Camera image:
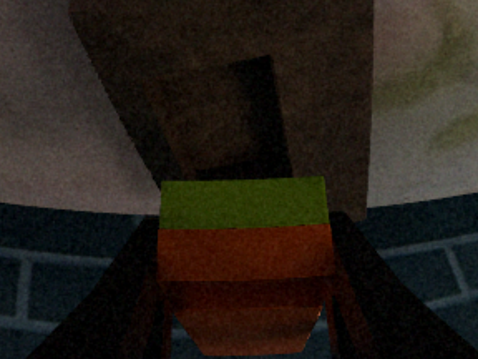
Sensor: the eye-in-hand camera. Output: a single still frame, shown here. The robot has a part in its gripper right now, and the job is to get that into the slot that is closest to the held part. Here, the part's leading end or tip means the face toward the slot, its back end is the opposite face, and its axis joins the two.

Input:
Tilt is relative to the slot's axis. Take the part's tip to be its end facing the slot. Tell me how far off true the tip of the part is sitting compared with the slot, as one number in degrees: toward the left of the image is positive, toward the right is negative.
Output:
-7°
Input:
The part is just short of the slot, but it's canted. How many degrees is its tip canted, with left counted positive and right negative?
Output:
-7°
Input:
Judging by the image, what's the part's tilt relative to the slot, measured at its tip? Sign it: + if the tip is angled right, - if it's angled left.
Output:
7°
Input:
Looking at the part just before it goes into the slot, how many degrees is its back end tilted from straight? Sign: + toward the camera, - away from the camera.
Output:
-4°
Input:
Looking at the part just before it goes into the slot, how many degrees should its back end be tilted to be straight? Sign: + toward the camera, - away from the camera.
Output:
+4°
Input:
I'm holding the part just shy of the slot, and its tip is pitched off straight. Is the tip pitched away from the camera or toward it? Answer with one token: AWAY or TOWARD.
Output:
TOWARD
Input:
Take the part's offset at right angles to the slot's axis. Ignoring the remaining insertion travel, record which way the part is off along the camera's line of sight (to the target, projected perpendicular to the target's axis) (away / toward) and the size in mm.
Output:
Toward, 1.6 mm
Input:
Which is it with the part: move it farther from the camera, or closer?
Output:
Move it farther from the camera, 1.6 mm.
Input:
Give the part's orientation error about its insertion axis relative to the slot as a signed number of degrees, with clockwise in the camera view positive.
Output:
7°
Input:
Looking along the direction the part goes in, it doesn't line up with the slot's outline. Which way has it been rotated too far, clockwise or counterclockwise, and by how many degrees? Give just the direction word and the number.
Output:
clockwise 7
